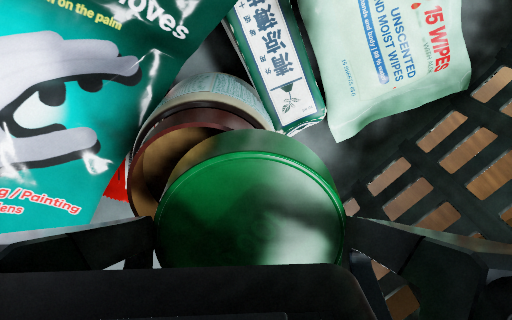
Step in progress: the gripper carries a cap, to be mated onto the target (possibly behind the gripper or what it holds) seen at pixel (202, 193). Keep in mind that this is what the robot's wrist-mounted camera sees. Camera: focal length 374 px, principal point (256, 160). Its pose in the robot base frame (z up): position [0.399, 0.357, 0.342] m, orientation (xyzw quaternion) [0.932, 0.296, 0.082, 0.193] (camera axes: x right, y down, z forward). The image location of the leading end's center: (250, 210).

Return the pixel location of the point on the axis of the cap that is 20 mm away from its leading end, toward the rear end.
(250, 241)
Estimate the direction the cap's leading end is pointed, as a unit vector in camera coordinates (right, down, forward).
[-0.01, -0.40, 0.92]
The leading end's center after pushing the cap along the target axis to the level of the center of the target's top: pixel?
(250, 203)
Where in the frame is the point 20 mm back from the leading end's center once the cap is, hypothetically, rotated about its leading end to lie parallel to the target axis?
(252, 242)
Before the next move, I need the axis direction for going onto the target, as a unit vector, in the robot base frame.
[0.00, 0.00, -1.00]
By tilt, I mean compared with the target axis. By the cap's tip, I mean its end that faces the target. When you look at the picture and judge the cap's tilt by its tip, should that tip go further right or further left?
The tip should go further left.
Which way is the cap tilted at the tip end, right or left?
Right
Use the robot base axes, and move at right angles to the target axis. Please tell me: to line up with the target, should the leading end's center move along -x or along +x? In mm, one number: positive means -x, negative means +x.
18.2
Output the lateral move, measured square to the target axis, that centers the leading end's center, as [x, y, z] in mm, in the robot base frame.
[-18.2, -6.9, 0.0]
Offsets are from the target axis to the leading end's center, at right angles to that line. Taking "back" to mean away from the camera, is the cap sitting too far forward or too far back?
too far back
